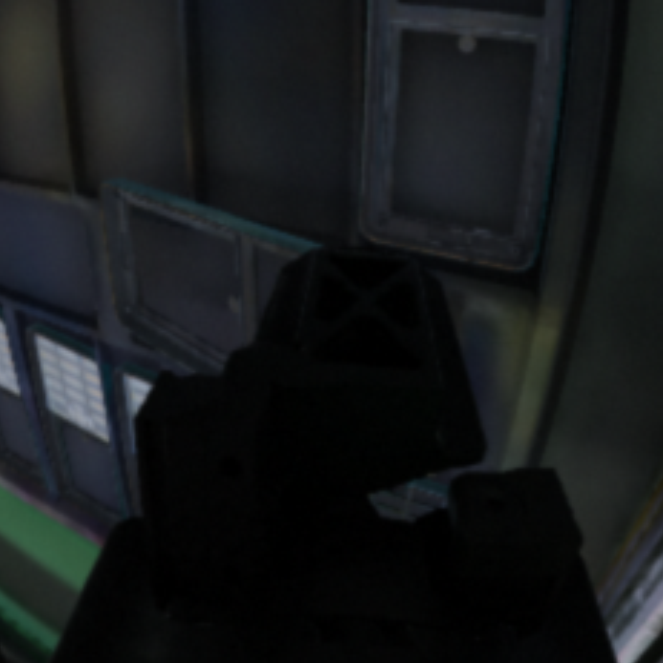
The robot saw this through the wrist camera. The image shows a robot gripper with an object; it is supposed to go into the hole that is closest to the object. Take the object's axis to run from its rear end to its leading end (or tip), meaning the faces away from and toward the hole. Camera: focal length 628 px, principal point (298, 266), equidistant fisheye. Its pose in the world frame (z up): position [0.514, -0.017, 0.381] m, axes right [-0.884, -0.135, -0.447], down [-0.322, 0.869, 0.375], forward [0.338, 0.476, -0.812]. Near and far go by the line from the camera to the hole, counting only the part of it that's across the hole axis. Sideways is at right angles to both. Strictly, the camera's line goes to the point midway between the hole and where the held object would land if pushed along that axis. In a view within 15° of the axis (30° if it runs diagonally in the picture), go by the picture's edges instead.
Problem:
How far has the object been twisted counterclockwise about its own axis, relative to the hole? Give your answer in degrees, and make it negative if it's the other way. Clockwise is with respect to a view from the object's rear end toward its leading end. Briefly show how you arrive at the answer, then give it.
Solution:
Across its leading end, its midline runs from (238, 214) to (247, 385)
Matched to the hole, that would run from (240, 215) to (245, 383)
So it's rolled about 2° counterclockwise
Final answer: 2

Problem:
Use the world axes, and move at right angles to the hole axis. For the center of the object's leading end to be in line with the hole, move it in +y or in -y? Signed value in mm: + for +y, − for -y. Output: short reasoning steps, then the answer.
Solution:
Move down in the image ≈ 9.1 mm, along [-0.83, 0.56, 0.00]
Move away from the camera ≈ 29.9 mm, along [0.56, 0.83, 0.00]
y: 9.1 × 0.56 + 29.9 × 0.83 = 29.9 mm
Final answer: 29.9

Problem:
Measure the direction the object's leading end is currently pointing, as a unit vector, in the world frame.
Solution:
[-0.30, -0.04, -0.95]

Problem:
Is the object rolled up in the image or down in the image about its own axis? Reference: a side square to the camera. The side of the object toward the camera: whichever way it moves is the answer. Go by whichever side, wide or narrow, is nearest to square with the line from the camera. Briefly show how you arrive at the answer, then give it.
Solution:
Across its leading end, its midline runs from (238, 214) to (247, 385)
Square to the camera, that would run from (204, 218) to (282, 392)
So it's rolled about 34° down in the image
Final answer: Down

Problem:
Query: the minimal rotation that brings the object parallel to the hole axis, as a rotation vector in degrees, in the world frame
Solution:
[2, -17, 0]

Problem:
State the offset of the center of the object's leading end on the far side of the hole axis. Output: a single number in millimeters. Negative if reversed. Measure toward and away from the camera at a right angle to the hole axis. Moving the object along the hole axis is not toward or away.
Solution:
-29.9

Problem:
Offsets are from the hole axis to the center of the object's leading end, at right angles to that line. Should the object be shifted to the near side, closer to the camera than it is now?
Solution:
No

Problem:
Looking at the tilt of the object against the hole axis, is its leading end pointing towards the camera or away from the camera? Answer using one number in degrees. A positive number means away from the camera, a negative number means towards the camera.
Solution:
-12

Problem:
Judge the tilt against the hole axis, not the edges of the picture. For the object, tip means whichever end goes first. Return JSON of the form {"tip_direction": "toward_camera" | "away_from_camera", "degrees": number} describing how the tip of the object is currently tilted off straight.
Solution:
{"tip_direction": "toward_camera", "degrees": 12}

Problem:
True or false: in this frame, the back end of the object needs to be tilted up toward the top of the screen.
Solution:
False

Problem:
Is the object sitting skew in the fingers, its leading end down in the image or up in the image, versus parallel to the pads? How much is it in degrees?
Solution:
Up, 4°

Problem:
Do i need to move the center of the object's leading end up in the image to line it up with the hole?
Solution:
No

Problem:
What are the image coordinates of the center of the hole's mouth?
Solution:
(266, 322)

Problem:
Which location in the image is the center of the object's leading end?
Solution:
(242, 305)

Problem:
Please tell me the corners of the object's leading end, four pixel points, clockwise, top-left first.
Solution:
(116, 174), (447, 285), (422, 483), (134, 315)

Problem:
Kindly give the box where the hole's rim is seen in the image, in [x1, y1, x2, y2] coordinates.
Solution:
[113, 213, 468, 442]

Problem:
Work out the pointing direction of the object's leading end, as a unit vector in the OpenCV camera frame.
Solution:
[0.70, -0.30, 0.65]

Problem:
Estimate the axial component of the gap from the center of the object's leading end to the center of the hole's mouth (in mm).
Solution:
37.1 mm

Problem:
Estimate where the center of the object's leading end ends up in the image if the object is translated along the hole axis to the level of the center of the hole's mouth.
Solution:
(300, 258)
